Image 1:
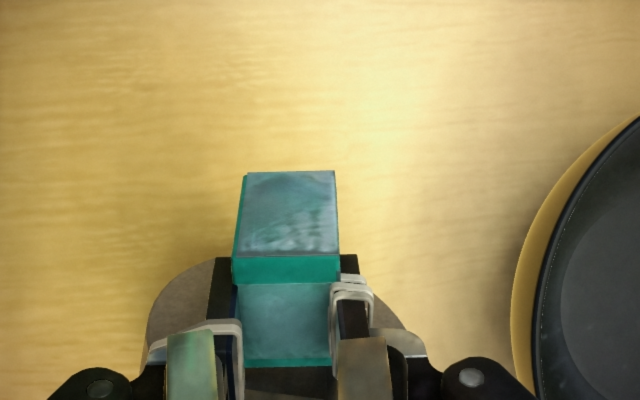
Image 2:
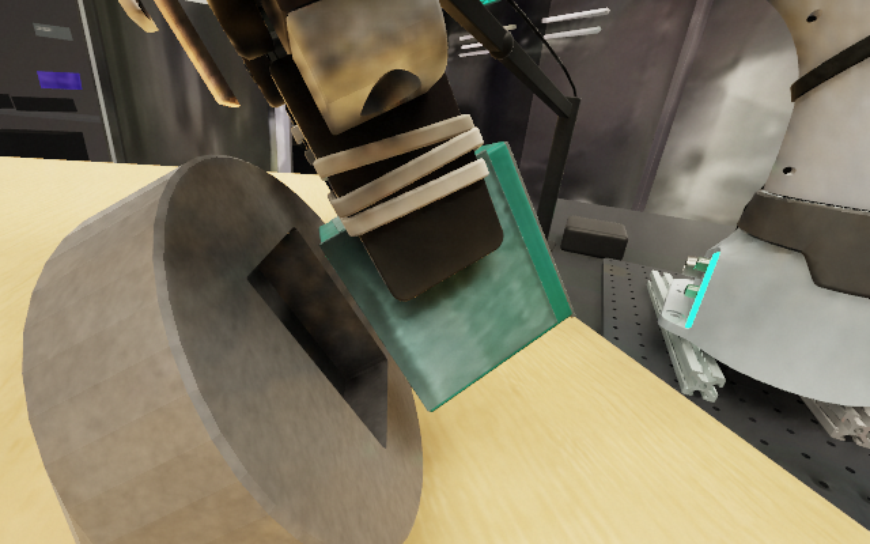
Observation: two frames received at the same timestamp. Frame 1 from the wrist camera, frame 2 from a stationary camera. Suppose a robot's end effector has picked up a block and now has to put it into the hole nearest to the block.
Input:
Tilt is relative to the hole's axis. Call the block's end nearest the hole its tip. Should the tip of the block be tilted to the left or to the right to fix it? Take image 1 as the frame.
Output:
The tip should be tilted to the left.
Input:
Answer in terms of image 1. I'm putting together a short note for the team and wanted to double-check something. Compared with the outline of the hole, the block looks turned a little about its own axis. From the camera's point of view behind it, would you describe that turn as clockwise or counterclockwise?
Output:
Clockwise
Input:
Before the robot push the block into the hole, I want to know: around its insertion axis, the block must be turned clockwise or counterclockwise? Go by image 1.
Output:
Counterclockwise
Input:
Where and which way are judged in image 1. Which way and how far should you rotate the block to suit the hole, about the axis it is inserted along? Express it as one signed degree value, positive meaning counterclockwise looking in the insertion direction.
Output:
+2.4°
